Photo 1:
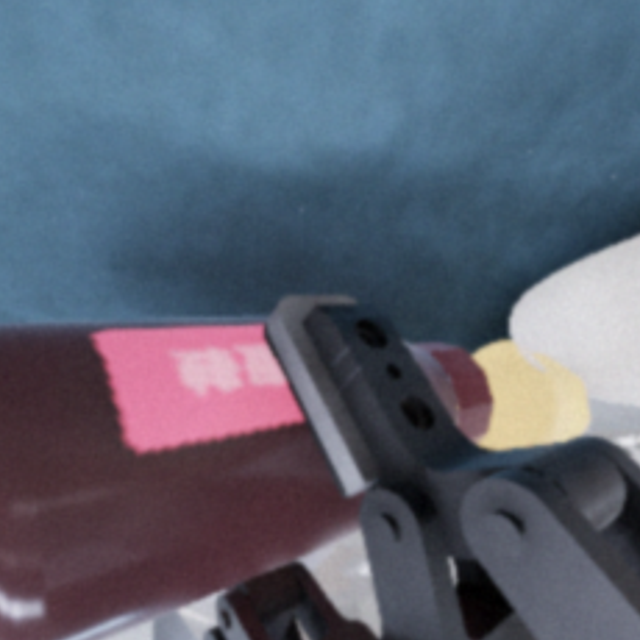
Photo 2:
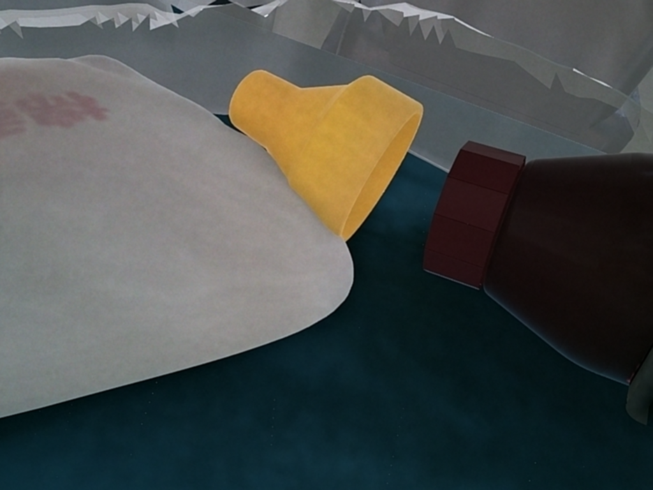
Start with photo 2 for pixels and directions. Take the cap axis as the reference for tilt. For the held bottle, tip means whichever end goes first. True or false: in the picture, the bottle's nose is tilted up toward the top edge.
False
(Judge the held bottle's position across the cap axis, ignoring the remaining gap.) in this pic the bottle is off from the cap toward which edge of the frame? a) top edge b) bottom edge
a
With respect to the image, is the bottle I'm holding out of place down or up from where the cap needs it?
up
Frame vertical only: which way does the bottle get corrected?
Toward the bottom
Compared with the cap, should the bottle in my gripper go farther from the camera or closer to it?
It should go closer to the camera.
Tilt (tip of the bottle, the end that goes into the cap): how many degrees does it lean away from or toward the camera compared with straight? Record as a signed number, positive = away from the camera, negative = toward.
7°
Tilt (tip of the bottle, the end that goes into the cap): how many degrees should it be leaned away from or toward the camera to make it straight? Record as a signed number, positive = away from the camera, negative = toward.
-7°
